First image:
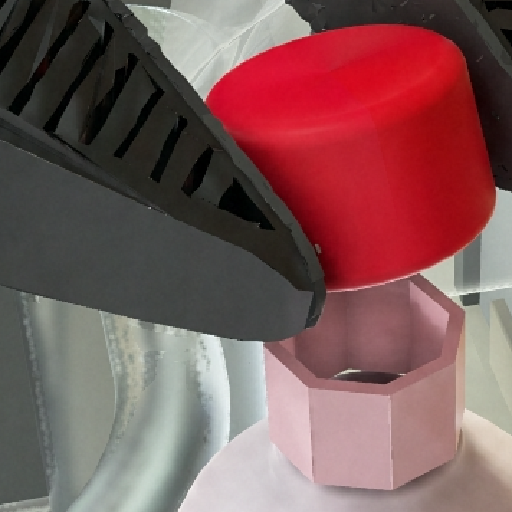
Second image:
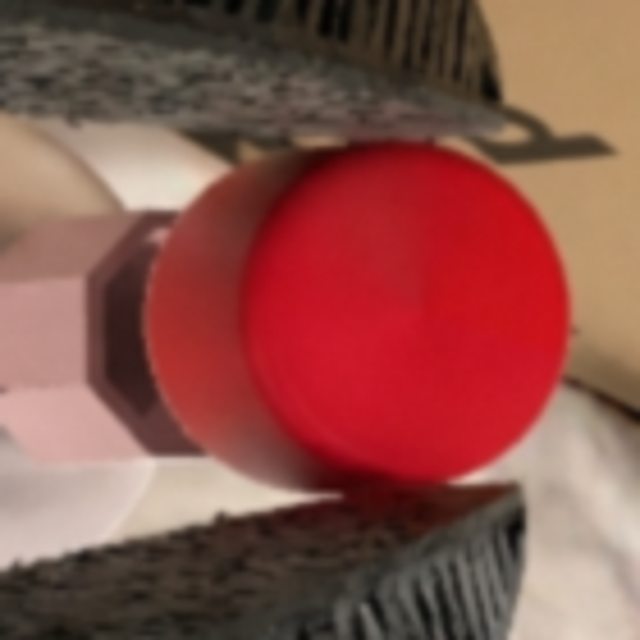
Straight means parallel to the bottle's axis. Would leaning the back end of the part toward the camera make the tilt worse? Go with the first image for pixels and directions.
No

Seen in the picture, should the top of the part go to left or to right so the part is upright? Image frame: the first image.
right

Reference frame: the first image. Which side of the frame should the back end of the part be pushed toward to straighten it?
Right

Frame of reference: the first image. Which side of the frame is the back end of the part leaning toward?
Left
